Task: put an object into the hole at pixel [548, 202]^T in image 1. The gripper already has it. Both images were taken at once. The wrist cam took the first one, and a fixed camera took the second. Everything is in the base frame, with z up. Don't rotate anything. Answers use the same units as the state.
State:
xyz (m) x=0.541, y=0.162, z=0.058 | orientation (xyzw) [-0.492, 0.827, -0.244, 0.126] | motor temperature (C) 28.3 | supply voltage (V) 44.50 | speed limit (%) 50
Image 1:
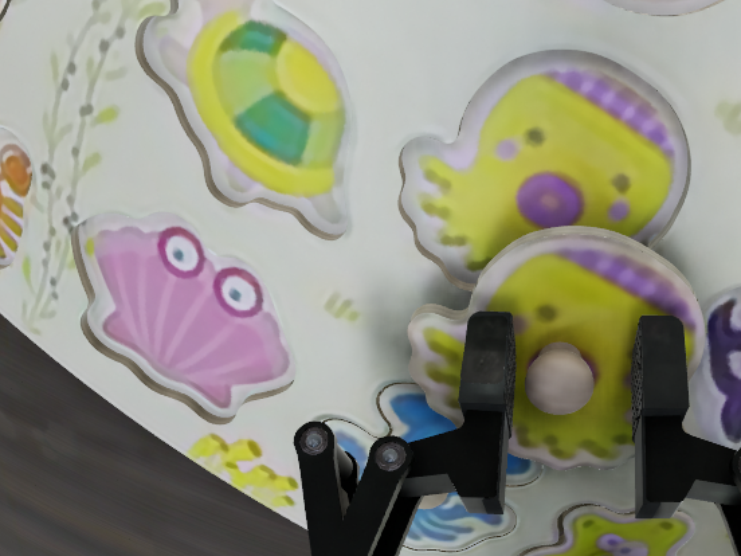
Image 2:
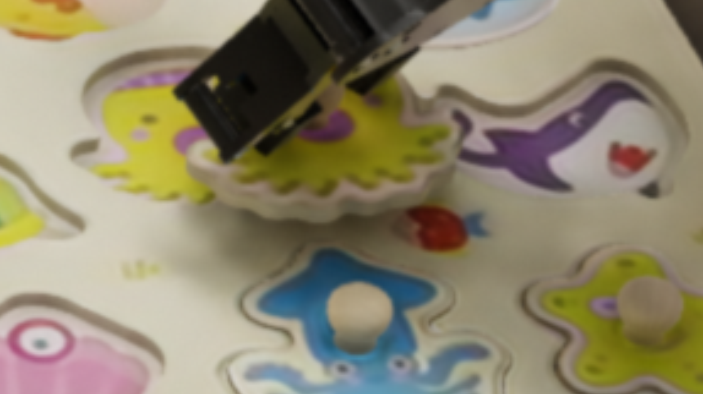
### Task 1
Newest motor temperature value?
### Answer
28.3 C
